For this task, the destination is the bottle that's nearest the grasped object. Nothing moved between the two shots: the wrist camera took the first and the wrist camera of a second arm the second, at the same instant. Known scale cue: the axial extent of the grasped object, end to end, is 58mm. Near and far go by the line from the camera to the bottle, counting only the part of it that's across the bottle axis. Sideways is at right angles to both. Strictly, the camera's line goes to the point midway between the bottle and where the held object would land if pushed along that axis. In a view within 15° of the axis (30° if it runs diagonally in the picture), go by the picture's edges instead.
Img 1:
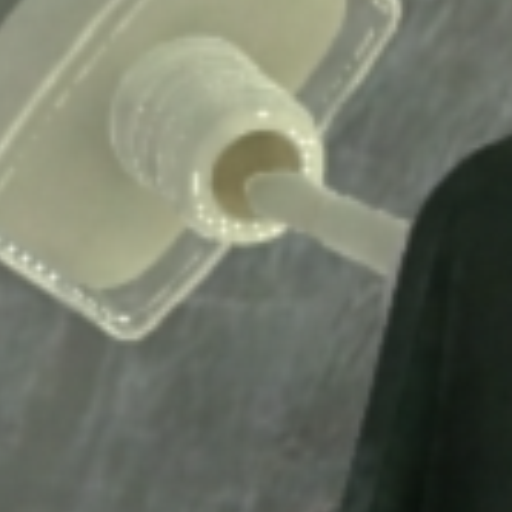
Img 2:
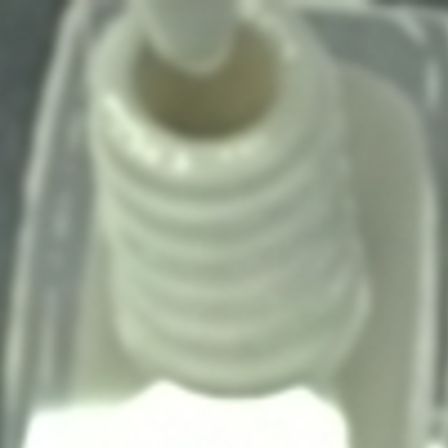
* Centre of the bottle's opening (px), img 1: (256, 176)
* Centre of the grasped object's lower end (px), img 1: (258, 184)
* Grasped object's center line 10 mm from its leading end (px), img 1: (334, 220)
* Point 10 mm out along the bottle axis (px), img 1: (314, 223)
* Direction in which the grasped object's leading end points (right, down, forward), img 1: [-0.60, -0.27, 0.75]
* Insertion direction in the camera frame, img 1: [-0.48, -0.35, 0.80]
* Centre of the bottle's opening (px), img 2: (206, 76)
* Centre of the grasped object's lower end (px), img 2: (207, 50)
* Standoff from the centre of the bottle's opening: 1.2 mm
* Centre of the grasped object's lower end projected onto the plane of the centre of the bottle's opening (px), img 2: (211, 69)
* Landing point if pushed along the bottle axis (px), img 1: (251, 179)
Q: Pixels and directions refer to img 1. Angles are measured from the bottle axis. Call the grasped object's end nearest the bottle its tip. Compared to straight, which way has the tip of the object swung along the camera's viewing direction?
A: Toward the camera
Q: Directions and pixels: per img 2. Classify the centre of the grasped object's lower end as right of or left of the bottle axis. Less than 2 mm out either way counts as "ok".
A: ok
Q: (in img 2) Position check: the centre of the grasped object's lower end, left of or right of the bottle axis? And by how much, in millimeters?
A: 0.3 mm right
